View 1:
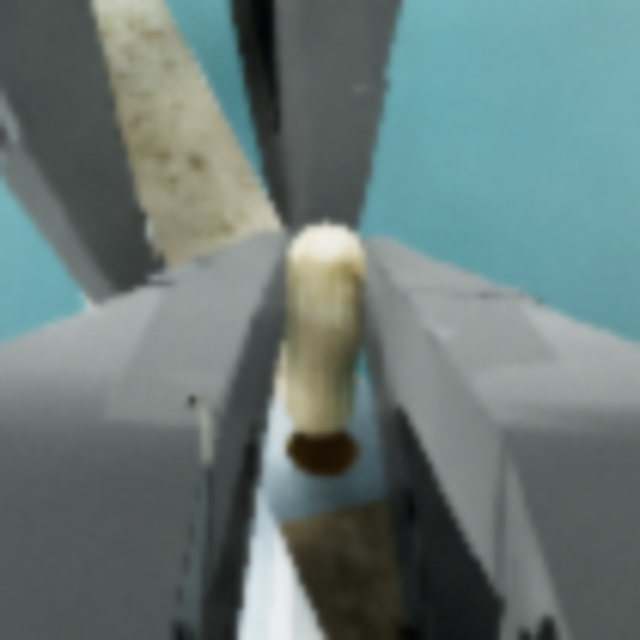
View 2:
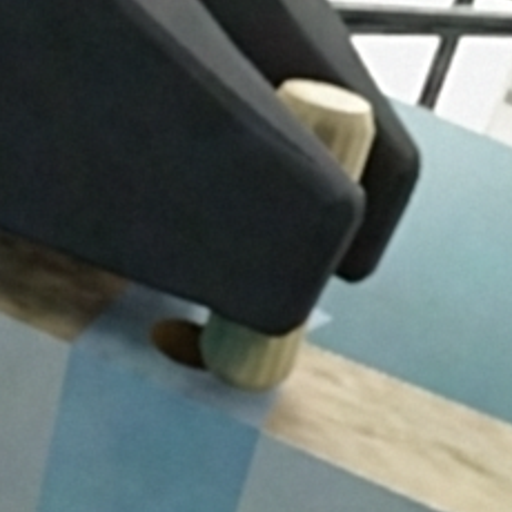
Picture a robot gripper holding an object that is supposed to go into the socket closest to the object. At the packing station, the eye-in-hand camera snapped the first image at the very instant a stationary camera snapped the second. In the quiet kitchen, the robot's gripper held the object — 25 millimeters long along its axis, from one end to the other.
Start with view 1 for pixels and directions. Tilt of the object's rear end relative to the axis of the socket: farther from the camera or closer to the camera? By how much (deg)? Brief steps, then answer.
Bottom at (318, 414)
20 mm back along its center line: (326, 279)
If it were straight, that would be at (324, 277)
The difference has a component of 1.8 px closer to the camera
At about 6.23 px/mm, that's 1.8 / 6.23 = 0.3 mm
Its rear end leans asin(0.3 / 20) = 1° that way, so its bottom points farther from the camera
So: 1° closer
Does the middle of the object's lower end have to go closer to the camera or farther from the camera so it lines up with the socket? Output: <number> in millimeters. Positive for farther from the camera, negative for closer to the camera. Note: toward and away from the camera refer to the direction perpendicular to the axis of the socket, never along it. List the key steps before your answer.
View 1: bottom at (318, 414), socket at (321, 449)
View 2: bottom at (241, 369), socket at (193, 344)
Let g be the gap along the axis, d the offset away from view 1's camera, and s the offset to the right in view 1
s ≈ -0.6 mm
In view 1 it looks 3.7 mm out along the axis: 0.69 g + 0.72 d = 3.7
In view 2 it looks -0.7 mm out along the axis: 0.87 g - 0.26 d - 0.43 s = -0.7
Solving: g = 0.3 mm, d = 4.8 mm
So: -4.8
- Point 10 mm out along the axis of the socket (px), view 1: (325, 382)
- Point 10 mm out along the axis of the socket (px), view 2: (224, 244)
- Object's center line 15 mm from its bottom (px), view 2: (290, 211)
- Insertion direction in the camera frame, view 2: [-0.21, 0.92, 0.34]
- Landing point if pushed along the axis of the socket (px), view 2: (240, 373)
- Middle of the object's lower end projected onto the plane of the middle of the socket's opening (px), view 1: (318, 417)
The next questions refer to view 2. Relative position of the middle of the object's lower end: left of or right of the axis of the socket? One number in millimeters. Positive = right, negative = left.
4.5
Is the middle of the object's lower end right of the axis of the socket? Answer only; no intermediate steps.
Yes
